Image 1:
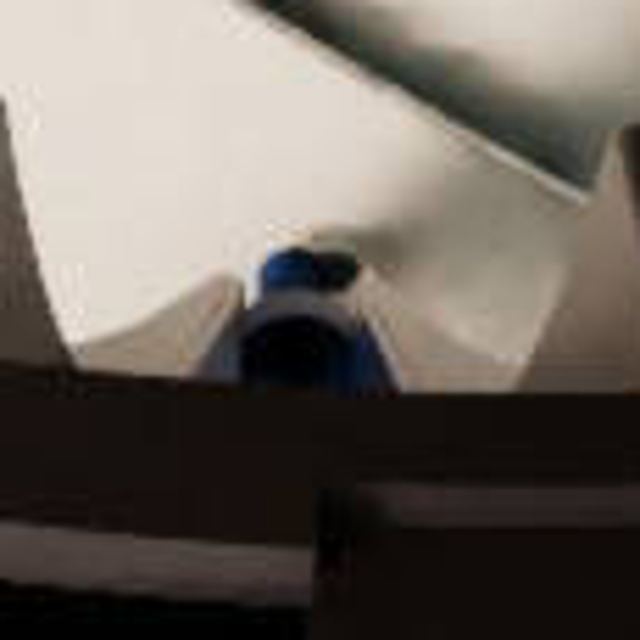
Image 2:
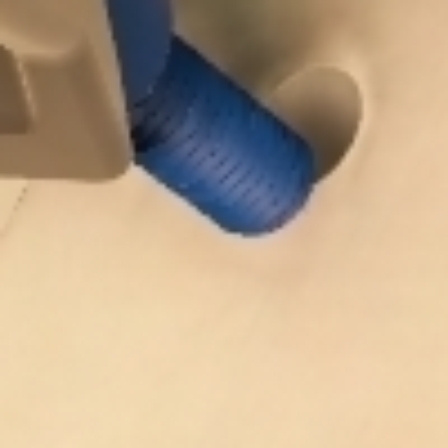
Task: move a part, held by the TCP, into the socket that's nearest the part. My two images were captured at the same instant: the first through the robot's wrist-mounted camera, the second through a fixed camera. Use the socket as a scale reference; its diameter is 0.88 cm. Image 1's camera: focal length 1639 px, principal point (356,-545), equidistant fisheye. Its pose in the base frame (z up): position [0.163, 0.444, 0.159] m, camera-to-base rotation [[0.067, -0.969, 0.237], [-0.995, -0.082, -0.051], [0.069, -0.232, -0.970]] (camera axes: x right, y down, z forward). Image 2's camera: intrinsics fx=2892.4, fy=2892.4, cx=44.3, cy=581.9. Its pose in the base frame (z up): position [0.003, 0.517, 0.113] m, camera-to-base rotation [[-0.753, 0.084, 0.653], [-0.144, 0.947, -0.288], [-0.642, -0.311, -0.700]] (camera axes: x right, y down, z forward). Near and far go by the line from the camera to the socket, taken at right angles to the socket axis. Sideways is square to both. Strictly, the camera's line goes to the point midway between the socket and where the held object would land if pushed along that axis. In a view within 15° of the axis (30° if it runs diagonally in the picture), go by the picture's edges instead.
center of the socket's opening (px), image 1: (332,289)
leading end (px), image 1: (293,278)
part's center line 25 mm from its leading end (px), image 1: (296,362)
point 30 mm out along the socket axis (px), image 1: (350,371)
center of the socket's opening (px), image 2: (304,127)
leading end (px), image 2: (263,184)
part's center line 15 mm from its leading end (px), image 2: (136,85)
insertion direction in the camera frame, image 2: [0.64, 0.31, 0.70]
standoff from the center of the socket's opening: 0.2 cm
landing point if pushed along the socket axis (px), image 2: (277,194)
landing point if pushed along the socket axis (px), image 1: (292,274)

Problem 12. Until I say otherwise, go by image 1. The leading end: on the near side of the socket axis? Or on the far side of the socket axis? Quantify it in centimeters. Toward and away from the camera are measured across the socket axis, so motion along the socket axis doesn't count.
near side, 0.2 cm

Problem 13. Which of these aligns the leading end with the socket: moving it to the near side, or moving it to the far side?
far side

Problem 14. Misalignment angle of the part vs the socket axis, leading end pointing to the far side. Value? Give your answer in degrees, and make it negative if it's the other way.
-4

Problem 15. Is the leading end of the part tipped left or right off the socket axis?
right

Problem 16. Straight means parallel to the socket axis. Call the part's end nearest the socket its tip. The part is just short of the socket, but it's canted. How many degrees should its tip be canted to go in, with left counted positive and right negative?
+2°

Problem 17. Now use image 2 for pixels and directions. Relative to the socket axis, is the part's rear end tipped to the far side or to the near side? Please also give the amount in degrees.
near side, 4°

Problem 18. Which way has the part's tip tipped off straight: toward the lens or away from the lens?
Away from the lens, by 4°.

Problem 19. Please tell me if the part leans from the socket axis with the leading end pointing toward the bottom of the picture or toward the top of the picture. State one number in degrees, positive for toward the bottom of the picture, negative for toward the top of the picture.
+2
